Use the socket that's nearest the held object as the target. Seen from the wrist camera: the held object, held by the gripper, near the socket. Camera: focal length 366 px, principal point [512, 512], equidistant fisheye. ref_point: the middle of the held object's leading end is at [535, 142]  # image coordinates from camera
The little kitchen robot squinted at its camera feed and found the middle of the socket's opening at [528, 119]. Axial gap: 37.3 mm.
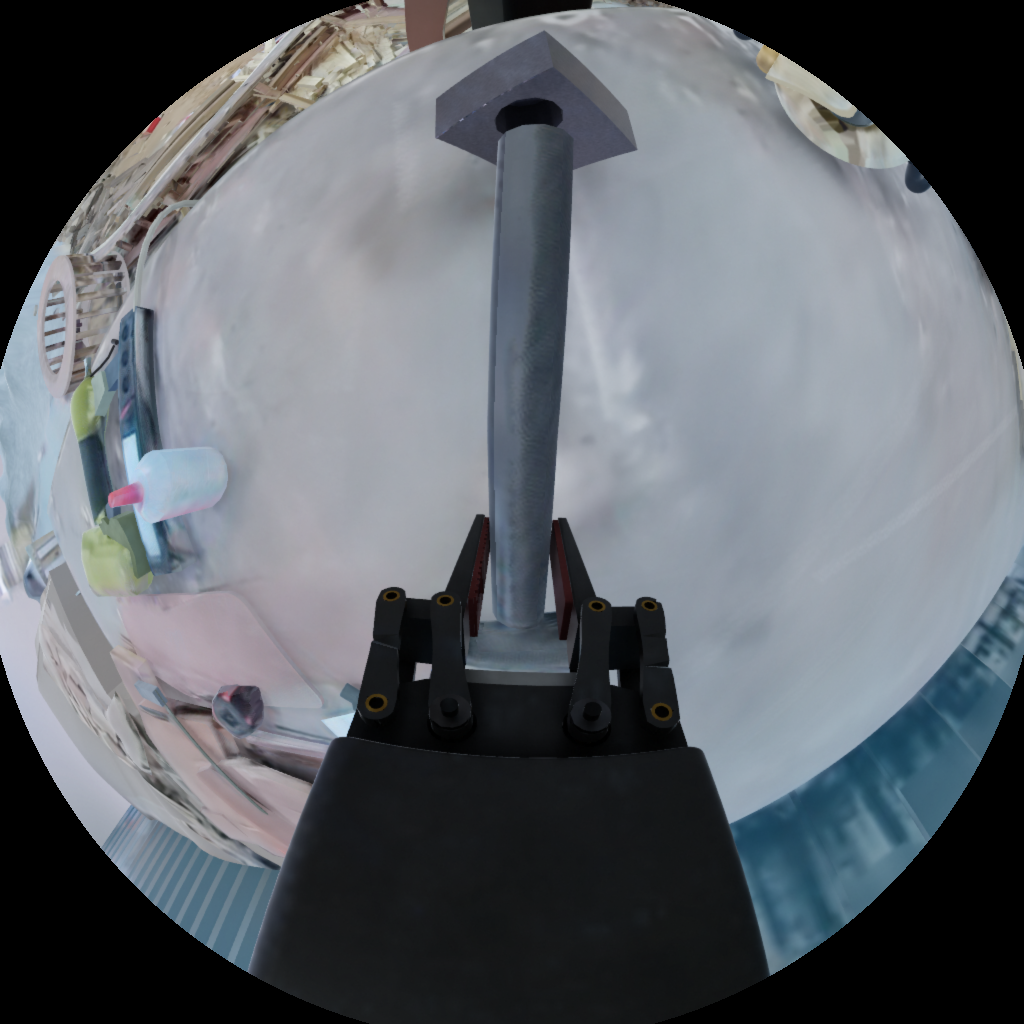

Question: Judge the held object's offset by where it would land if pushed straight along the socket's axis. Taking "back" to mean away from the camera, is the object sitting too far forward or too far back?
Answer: too far forward
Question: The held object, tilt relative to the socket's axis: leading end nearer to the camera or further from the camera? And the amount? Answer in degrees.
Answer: nearer, 6.2 deg
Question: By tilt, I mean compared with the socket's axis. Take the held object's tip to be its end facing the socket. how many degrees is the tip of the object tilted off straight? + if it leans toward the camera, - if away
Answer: +6.2°
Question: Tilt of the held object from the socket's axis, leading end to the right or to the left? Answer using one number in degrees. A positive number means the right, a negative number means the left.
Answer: 6.2
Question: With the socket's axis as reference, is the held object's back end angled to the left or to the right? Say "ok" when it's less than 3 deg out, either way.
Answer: left
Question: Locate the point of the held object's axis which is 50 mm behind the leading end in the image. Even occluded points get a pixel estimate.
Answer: [533, 225]
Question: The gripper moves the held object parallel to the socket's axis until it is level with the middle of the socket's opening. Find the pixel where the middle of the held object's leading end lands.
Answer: [529, 98]
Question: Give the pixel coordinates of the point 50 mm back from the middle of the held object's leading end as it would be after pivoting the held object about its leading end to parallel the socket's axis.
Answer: [544, 221]
